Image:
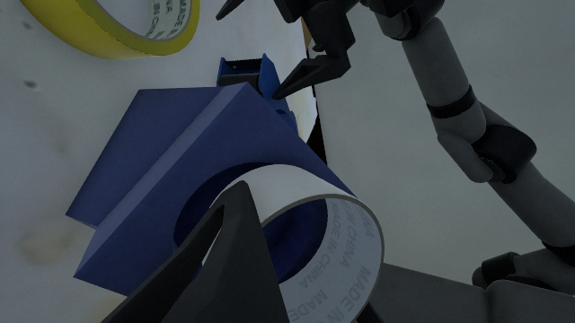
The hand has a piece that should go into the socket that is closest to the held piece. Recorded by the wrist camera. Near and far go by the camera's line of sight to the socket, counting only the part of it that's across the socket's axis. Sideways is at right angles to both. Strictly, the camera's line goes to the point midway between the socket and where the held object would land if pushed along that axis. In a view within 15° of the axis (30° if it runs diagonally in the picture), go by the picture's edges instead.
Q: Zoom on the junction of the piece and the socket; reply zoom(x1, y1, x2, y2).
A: zoom(80, 53, 350, 323)
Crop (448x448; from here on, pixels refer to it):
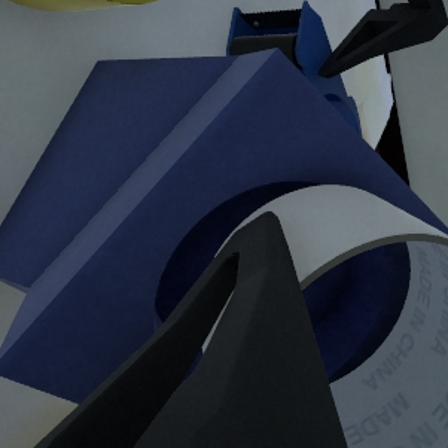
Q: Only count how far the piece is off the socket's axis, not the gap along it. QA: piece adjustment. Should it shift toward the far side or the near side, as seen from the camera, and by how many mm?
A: Near side, 6 mm
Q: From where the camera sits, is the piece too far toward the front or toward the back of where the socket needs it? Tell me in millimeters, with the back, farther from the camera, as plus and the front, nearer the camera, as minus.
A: +6 mm
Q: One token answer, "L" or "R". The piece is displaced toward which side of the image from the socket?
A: R
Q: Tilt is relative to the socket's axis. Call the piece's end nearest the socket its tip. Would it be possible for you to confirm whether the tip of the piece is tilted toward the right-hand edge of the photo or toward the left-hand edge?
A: It is tilted toward the right-hand edge.
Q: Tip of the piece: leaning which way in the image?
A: Right
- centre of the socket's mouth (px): (285, 297)
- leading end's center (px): (319, 296)
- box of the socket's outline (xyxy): [154, 181, 387, 406]
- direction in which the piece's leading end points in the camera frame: [-0.42, -0.23, 0.87]
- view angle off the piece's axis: 37°
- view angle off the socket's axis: 34°
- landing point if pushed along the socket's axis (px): (315, 291)
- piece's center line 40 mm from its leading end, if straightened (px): (379, 366)
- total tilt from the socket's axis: 2°
